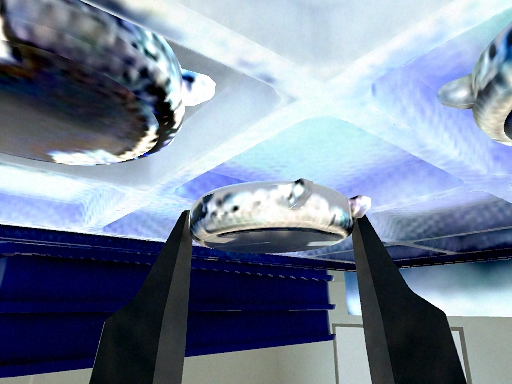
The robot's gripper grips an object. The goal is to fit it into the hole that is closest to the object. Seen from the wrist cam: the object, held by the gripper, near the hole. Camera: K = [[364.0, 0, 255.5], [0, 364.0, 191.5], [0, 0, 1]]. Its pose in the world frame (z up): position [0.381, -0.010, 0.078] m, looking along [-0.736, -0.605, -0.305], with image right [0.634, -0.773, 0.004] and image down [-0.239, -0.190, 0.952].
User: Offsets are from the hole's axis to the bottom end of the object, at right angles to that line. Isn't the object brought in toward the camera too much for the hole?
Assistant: No
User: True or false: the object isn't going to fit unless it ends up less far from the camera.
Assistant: True
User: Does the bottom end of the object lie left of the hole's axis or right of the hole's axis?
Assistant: Left
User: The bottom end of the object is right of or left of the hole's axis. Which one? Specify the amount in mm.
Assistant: Left, 12.1 mm
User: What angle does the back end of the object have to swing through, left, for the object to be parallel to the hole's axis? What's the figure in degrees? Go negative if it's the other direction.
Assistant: 1
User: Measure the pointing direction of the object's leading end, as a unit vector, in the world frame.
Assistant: [-0.01, 0.01, -1.00]
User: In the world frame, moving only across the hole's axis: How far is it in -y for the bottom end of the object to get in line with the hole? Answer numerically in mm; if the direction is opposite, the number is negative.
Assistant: 5.6
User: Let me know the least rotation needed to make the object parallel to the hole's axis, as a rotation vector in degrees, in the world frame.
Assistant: [-1, -1, 0]
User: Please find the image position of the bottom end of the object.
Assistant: (270, 200)
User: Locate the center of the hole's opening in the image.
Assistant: (312, 190)
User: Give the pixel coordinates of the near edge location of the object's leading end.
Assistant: (264, 175)
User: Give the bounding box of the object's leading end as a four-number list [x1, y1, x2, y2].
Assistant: [196, 175, 344, 217]
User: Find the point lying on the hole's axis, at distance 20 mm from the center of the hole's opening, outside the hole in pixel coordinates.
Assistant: (316, 263)
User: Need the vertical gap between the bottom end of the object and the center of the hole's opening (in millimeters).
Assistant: 1.4 mm
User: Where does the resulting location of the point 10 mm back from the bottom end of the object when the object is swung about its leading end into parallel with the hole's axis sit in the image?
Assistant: (270, 234)
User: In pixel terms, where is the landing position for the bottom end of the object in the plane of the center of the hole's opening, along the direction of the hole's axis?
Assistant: (270, 195)
